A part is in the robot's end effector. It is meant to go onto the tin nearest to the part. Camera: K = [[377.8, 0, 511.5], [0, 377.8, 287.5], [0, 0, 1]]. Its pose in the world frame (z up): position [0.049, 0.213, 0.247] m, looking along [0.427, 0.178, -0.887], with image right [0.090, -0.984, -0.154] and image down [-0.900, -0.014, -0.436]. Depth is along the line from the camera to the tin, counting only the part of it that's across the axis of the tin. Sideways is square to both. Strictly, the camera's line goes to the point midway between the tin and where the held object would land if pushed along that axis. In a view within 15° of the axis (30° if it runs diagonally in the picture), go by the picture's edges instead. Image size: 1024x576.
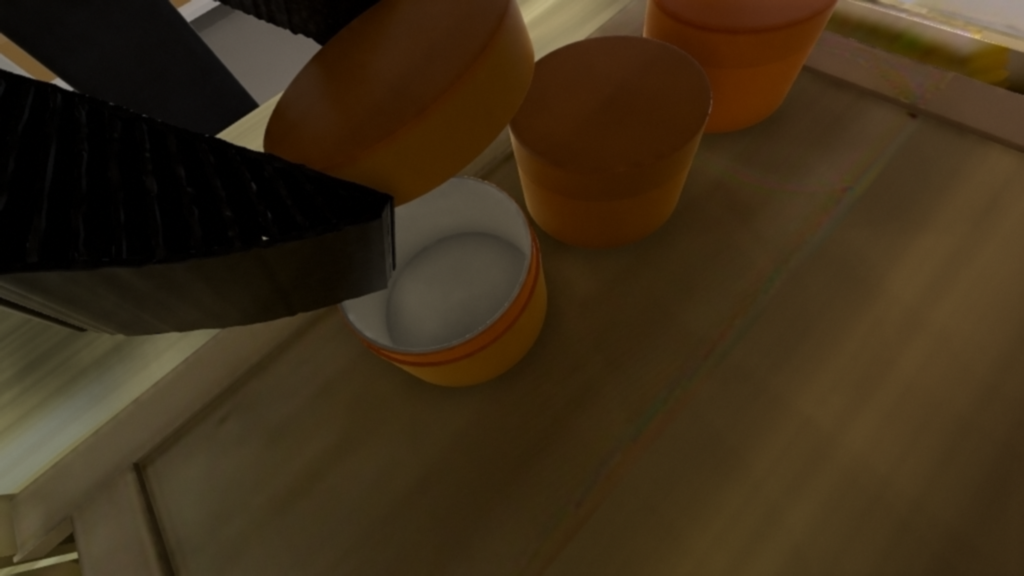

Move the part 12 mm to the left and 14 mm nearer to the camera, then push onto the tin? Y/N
No. Tilt the part's tail end 11° to the right and 10° nearer to the camera, pivoting on its bottom. Then make that move, and push it straight on.

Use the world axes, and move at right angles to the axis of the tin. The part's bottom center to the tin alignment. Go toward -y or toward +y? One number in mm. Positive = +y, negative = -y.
2

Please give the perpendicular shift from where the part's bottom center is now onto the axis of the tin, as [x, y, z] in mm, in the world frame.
[-17.8, 2.2, 0.0]

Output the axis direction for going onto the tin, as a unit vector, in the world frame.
[0.00, 0.00, -1.00]

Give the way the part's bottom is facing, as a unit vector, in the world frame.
[-0.04, -0.25, -0.97]

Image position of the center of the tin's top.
(430, 253)

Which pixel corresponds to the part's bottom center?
(412, 110)

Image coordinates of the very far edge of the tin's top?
(396, 186)

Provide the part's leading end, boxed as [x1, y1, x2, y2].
[309, 23, 534, 215]

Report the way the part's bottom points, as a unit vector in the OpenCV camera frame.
[0.39, 0.46, 0.79]

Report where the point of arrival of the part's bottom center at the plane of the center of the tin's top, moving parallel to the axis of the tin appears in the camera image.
(450, 194)
